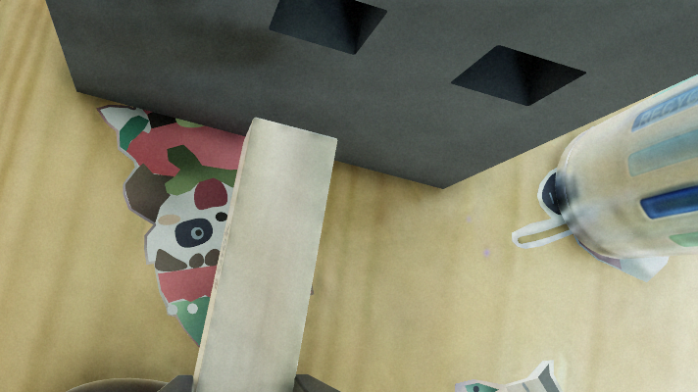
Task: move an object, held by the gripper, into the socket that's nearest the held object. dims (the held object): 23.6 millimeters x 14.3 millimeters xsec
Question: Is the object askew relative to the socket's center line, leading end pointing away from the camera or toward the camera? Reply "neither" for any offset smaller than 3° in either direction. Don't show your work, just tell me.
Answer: neither

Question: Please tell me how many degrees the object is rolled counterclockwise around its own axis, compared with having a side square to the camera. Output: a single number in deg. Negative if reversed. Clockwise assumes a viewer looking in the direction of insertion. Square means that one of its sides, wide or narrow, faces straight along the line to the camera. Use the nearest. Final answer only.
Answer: -12

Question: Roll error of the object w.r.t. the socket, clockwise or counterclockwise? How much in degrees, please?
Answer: Counterclockwise, 1°

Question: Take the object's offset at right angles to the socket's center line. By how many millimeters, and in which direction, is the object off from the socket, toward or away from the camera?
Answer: 6 mm away from the camera

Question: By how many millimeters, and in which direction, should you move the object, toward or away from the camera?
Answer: 6 mm toward the camera

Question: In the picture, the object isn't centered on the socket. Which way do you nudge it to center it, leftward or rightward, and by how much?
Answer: Rightward, 3 mm

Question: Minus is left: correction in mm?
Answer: 3 mm

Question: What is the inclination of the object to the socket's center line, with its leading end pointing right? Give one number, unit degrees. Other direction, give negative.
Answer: 0
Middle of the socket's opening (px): [324, 20]
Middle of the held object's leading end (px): [288, 139]
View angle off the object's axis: 61°
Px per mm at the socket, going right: 3.7
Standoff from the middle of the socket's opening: 33 mm
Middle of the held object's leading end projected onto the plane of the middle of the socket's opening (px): [309, 34]
